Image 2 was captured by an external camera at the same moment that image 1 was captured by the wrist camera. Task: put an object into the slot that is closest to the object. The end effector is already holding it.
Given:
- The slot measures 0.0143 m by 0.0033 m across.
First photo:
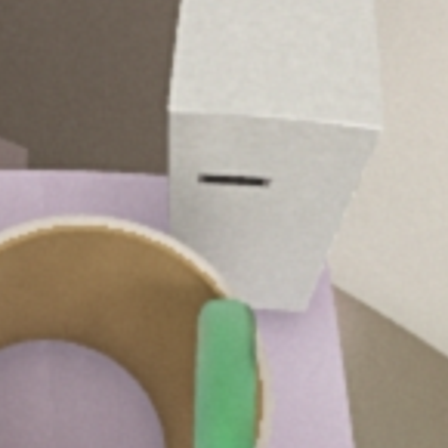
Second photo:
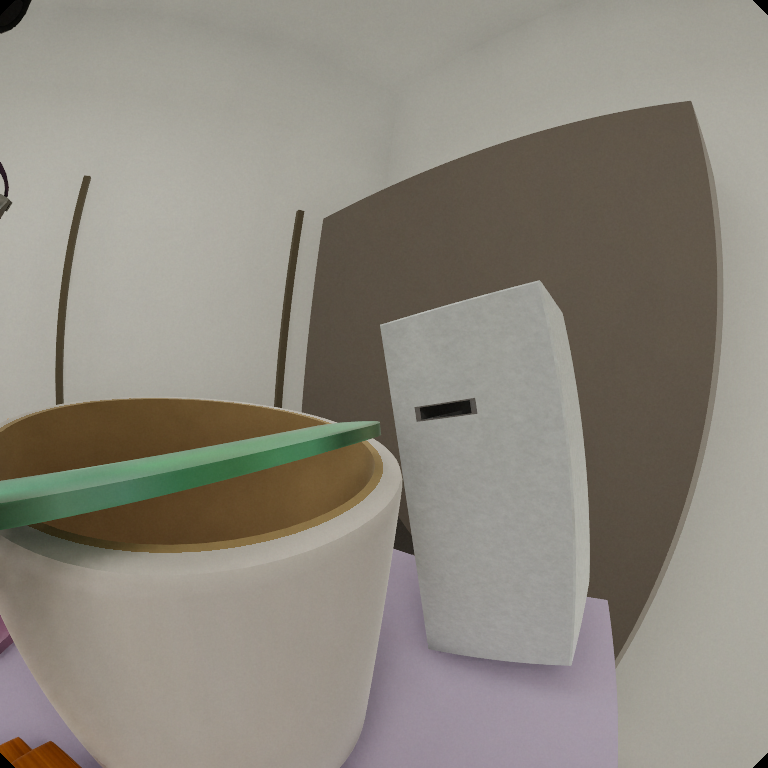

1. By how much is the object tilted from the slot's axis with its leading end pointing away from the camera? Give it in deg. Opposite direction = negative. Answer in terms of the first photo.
-1.5
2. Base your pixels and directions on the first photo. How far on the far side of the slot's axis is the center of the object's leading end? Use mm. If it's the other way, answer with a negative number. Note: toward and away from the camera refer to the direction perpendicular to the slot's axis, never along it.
-0.1
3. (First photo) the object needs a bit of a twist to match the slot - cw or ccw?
ccw
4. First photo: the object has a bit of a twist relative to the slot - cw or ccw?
cw
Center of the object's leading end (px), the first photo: [227, 300]
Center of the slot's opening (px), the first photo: [234, 180]
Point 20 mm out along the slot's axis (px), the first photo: [231, 247]
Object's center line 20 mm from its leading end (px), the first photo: [225, 382]
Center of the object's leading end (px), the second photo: [362, 426]
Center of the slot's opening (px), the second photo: [444, 410]
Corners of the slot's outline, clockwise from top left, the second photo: [419, 407], [469, 400], [471, 413], [421, 419]
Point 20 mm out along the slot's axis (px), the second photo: [405, 418]
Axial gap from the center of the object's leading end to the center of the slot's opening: 34.3 mm
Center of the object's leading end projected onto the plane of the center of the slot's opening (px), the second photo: [443, 410]
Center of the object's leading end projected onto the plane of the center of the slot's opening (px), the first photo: [232, 180]
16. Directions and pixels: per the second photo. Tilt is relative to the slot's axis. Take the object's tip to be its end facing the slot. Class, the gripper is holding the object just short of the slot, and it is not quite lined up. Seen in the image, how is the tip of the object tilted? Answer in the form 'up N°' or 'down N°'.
up 1.5°
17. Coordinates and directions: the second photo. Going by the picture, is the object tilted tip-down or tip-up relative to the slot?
tip-up
